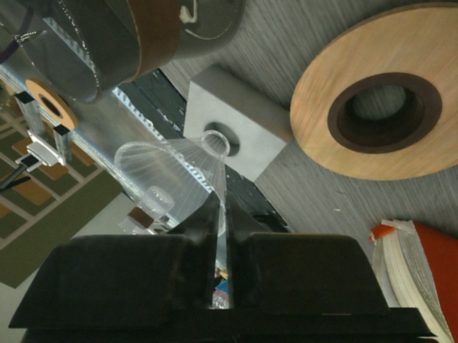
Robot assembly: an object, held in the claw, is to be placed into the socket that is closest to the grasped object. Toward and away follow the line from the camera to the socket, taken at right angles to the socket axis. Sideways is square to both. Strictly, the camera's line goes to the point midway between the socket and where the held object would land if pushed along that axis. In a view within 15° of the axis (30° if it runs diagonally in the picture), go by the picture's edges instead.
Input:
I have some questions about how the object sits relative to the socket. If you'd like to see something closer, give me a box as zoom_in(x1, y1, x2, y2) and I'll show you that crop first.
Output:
zoom_in(120, 70, 280, 230)
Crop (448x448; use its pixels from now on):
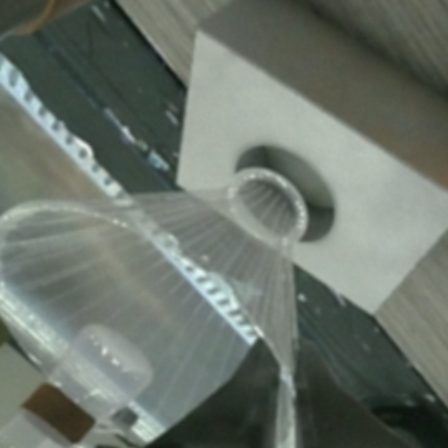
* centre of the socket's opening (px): [283, 197]
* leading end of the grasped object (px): [267, 208]
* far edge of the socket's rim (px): [260, 222]
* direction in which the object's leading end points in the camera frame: [0.39, -0.61, 0.69]
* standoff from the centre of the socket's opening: 12 mm
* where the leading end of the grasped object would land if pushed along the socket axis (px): [283, 189]

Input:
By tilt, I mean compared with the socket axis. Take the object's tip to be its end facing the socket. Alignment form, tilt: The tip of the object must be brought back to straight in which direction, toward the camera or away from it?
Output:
The tip must be brought back 10° toward the camera.

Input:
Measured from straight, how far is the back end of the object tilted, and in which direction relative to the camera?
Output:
10°, toward the camera

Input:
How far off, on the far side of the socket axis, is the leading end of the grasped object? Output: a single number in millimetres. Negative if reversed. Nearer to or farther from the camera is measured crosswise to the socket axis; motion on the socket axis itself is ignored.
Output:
-3
